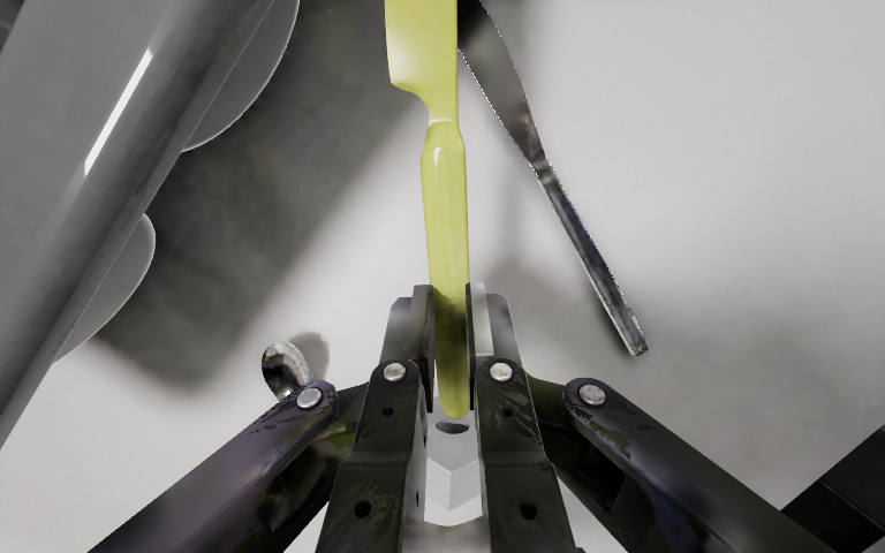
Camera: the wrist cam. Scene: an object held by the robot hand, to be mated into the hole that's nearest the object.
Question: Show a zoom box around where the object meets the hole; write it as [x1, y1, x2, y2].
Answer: [330, 310, 560, 540]
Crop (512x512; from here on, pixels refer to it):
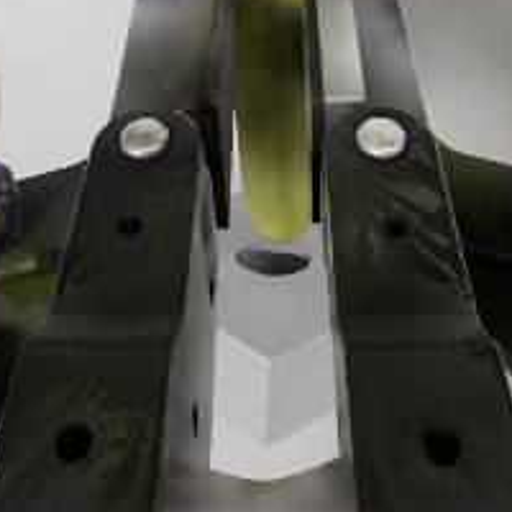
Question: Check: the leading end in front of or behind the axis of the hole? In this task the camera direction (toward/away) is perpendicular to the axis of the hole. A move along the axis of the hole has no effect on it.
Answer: in front
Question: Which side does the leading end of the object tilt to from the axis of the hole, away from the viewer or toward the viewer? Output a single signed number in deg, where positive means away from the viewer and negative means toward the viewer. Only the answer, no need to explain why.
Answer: -5
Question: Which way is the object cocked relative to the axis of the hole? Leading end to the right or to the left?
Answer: right
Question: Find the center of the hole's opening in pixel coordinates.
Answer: [273, 258]
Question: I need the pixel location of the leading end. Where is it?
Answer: [280, 228]
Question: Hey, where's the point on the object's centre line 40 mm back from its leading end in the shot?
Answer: [271, 41]
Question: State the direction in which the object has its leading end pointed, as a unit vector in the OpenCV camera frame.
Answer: [0.05, 0.92, 0.39]
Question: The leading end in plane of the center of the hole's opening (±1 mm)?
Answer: no
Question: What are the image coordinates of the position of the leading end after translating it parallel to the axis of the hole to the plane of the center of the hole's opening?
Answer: [275, 299]
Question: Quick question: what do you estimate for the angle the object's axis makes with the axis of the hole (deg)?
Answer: 7 degrees
